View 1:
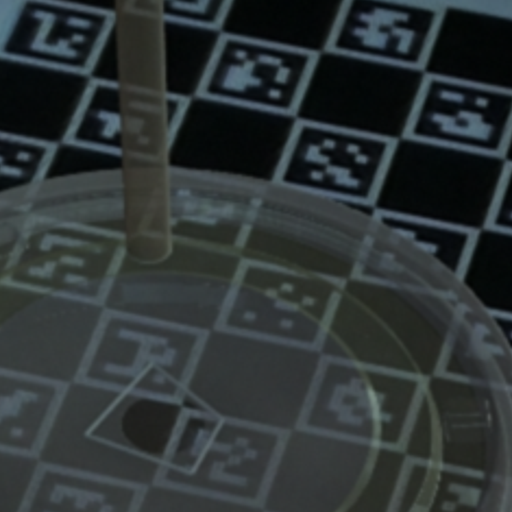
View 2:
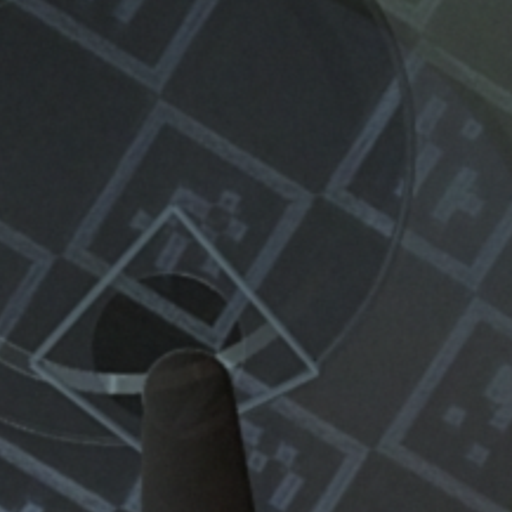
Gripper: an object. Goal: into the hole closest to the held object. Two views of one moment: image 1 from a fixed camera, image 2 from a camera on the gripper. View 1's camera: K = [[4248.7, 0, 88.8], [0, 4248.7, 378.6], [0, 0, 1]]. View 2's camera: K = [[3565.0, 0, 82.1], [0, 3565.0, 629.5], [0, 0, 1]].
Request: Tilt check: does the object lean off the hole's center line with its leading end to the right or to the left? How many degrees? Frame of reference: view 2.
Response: 1° right
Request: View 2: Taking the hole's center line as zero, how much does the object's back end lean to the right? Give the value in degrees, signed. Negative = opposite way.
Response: -1
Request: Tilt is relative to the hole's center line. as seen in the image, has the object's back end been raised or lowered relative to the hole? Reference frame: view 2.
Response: it's been raised.
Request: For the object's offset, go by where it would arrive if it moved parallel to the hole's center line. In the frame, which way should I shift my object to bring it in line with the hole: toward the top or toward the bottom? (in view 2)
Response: bottom
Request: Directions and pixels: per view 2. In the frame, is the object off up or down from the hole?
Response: up
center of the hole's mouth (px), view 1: (153,416)
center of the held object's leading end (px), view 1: (148,247)
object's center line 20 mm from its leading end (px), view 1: (144,134)
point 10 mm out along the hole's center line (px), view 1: (156,363)
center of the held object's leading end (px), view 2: (188,394)
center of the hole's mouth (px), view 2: (182,336)
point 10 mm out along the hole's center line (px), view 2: (185,361)
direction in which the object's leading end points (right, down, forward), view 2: [0.02, -0.19, 0.98]
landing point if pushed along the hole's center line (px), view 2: (179,309)
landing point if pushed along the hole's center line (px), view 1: (139,420)
